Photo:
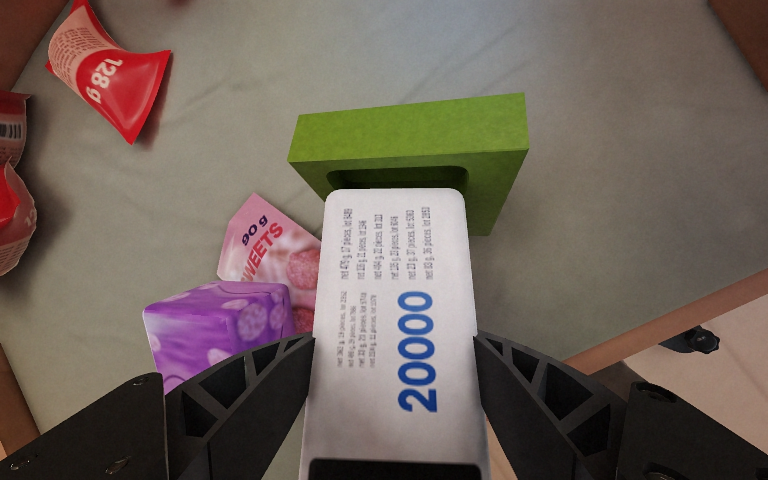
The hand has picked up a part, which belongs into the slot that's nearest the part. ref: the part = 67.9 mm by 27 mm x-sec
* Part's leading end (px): [394, 196]
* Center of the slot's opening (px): [396, 185]
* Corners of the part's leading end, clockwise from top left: [331, 186], [457, 185], [449, 204], [340, 205]
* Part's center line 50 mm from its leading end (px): [394, 293]
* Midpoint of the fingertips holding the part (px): [393, 338]
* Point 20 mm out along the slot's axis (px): [392, 221]
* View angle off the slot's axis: 59.0°
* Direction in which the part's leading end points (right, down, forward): [0.01, -0.95, 0.33]
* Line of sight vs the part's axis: 61.3°
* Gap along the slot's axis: 4 mm
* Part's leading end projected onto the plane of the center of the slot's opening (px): [394, 189]
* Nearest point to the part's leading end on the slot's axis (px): [395, 192]
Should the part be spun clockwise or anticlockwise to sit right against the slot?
anticlockwise
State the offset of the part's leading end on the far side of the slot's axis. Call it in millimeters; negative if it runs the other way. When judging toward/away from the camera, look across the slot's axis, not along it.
4
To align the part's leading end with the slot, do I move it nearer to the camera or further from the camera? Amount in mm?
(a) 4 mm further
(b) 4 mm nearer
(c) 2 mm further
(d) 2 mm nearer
b
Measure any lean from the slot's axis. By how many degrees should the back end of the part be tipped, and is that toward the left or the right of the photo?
5.1°, toward the left.
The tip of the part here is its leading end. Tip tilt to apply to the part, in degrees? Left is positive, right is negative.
-5.1°
